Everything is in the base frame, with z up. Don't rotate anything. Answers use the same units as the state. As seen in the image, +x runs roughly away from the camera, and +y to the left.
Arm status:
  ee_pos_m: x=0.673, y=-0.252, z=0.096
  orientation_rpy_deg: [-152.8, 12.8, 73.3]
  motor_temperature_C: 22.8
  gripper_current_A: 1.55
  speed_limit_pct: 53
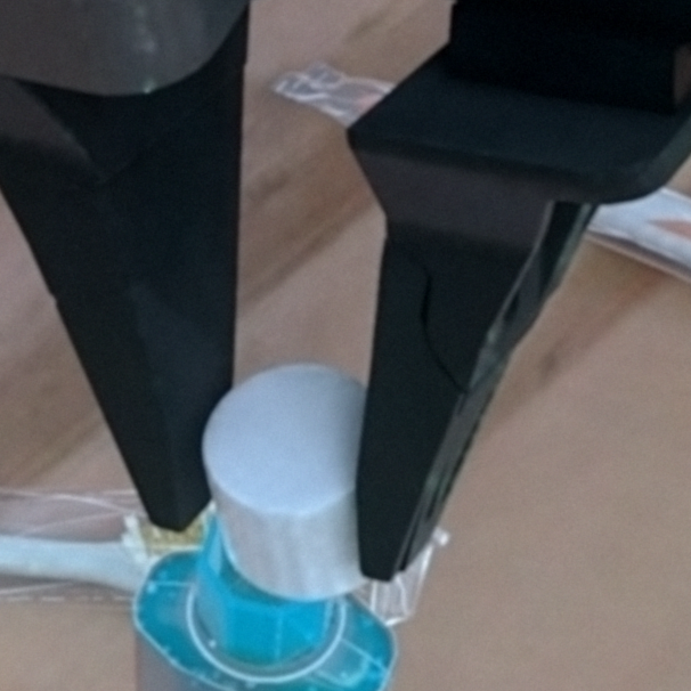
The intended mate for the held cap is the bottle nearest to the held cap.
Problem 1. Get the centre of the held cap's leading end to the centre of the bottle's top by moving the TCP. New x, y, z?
x=0.671, y=-0.247, z=0.090
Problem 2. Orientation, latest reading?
[-152.8, 12.8, 73.3]
